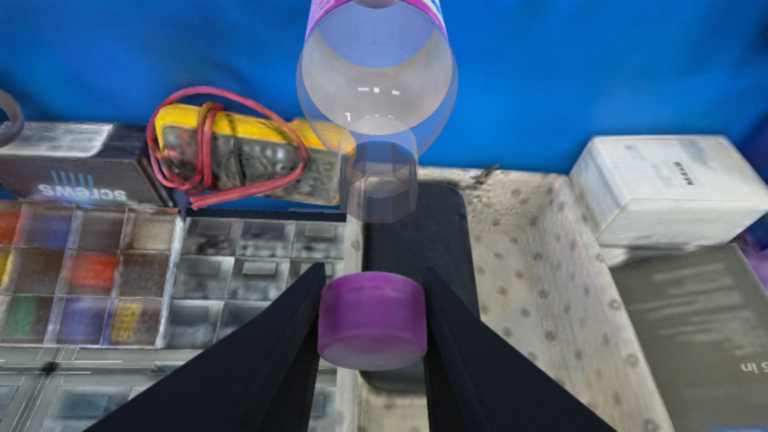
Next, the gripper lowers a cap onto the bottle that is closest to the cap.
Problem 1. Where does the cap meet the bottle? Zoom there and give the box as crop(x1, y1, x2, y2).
crop(200, 120, 500, 420)
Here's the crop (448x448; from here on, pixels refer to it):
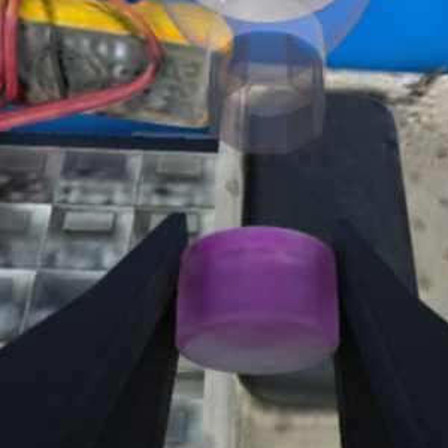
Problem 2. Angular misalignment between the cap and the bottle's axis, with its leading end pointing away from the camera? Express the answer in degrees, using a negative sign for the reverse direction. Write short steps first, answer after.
Leading end at [258, 263]
10 mm back along its center line: [257, 313]
If it were straight, that would be at [258, 314]
The difference has a component of 0.3 px closer to the camera
At about 1.98 px/mm, that's 0.3 / 1.98 = 0.2 mm
Its rear end leans asin(0.2 / 10) = 1° that way, so its leading end points farther from the camera
Answer: 1
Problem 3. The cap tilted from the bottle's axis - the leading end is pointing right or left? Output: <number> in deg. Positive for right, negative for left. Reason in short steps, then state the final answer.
Leading end at [258, 263]
10 mm back along its center line: [257, 313]
If it were straight, that would be at [258, 314]
The difference has a component of 0.3 px left
At about 5.42 px/mm, that's 0.3 / 5.42 = 0.1 mm
Its rear end leans asin(0.1 / 10) = 1° that way, so its leading end points right
Answer: 1
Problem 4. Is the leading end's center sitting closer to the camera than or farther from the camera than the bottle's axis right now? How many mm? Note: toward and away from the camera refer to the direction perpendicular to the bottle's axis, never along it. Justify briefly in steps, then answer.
Leading end at [258, 263], bottle at [266, 120]
Gap along the axis ≈ 24.5 mm
Pushed straight on, it lands at [257, 161]
Its miss has a component of 41.1 px farther from the camera
Scale that way ≈ 2.87 px/mm
Offset = 41.1 / 2.87 = 14.3 mm
Answer: Farther, 14.3 mm
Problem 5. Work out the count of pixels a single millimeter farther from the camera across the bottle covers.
3.2
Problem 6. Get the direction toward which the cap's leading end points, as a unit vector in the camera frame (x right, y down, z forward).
[-0.01, -0.79, 0.61]
